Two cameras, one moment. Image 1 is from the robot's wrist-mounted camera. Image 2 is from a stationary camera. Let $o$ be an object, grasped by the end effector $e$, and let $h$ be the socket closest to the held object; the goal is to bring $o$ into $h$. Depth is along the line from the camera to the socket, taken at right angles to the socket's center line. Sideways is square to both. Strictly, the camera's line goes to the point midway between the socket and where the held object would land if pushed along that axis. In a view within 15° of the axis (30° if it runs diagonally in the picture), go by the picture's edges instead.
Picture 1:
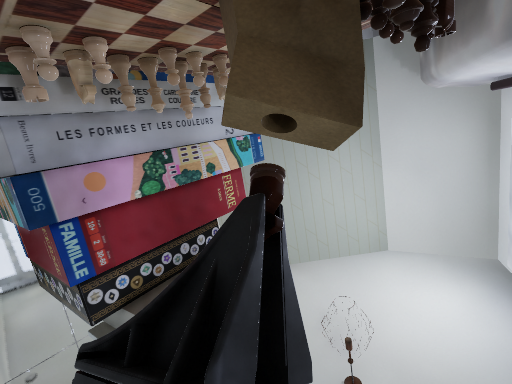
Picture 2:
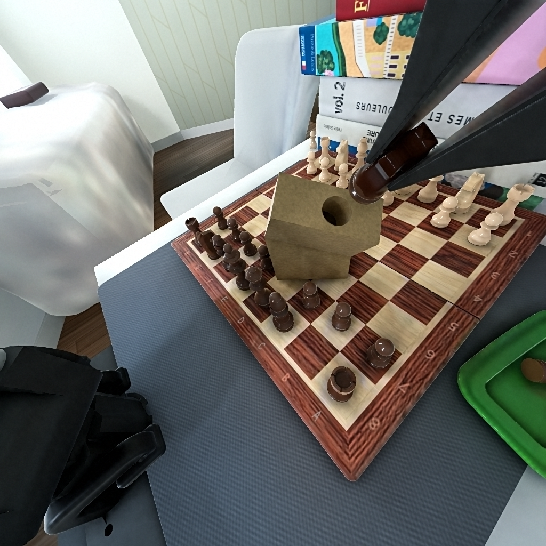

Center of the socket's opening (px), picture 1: (278, 123)
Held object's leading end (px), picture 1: (267, 171)
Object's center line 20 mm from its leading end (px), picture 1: (265, 208)
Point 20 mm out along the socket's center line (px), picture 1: (274, 157)
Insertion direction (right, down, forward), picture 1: [0.15, -0.95, 0.28]
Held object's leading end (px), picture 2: (365, 186)
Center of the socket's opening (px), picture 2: (337, 210)
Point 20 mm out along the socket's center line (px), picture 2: (353, 194)
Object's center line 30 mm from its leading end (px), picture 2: (406, 151)
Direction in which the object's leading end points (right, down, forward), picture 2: [-0.06, 0.02, 1.00]
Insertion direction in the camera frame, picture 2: [-0.14, 0.14, 0.98]
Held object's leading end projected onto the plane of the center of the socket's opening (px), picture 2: (340, 210)
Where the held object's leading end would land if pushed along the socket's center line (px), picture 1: (274, 123)

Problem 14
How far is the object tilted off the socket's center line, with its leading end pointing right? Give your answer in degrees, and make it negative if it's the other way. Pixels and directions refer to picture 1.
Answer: -4

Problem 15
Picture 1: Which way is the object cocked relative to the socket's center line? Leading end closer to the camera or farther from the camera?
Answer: Farther

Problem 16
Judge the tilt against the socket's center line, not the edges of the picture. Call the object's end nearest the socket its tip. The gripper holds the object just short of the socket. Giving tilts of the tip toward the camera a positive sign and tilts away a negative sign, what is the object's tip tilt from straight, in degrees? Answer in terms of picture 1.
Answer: -7°

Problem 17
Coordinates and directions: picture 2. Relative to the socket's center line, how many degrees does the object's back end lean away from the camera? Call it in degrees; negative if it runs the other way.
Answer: -8

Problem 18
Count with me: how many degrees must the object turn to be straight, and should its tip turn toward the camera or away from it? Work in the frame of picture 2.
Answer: 8 degrees, toward the camera.

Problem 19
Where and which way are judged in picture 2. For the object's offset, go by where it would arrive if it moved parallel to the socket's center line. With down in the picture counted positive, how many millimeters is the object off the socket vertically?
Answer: 1 mm
